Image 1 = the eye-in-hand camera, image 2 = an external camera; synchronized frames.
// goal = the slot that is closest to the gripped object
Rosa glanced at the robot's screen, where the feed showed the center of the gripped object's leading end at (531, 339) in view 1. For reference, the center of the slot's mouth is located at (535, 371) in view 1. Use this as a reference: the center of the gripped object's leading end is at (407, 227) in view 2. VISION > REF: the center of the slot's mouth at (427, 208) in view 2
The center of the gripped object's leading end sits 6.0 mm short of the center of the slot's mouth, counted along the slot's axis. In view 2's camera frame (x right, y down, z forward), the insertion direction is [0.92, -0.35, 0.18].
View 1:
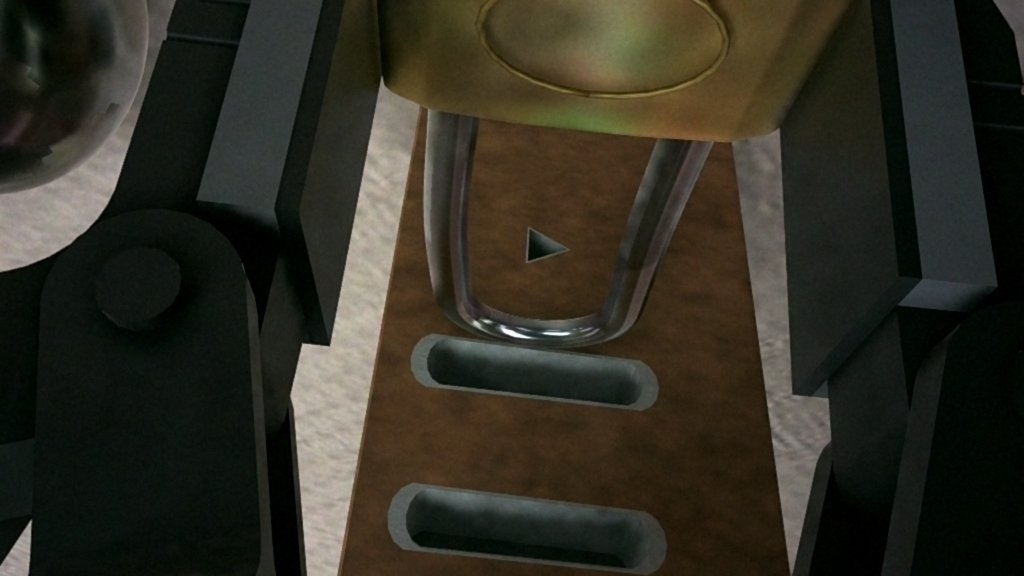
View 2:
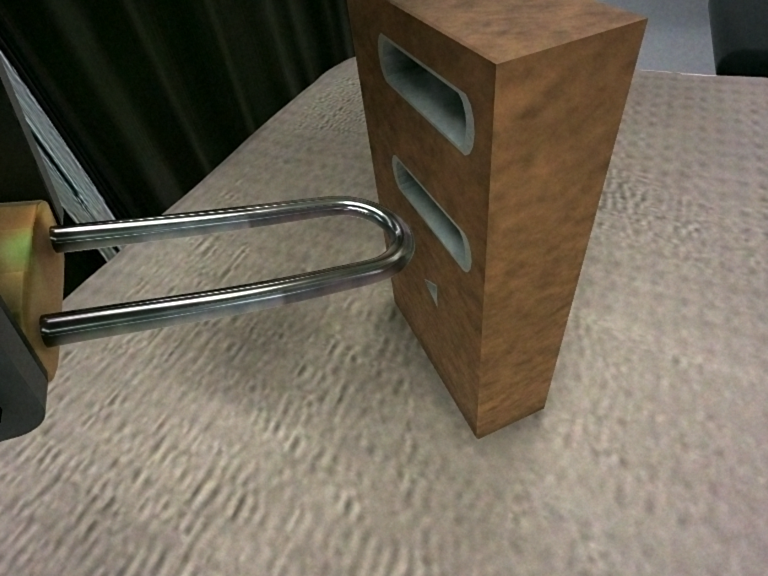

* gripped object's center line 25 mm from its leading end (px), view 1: (546, 271)
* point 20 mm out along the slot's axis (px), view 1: (553, 293)
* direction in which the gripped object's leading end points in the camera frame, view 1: [-0.06, 0.42, 0.90]
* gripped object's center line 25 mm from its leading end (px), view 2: (302, 242)
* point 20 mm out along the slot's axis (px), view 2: (347, 237)
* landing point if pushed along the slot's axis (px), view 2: (430, 218)
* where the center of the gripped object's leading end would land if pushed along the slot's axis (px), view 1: (526, 361)

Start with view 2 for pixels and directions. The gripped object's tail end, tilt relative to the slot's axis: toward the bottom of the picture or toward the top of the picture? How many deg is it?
10° up

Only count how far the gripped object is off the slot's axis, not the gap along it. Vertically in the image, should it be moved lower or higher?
Higher

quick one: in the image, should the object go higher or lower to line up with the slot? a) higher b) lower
a

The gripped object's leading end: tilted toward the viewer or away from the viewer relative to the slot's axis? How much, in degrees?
12° away

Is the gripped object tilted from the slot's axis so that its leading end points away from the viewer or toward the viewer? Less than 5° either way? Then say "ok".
away

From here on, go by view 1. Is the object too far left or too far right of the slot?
left

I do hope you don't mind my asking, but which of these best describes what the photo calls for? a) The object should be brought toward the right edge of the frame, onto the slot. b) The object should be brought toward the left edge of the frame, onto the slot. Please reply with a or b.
a

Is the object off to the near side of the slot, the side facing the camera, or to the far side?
far
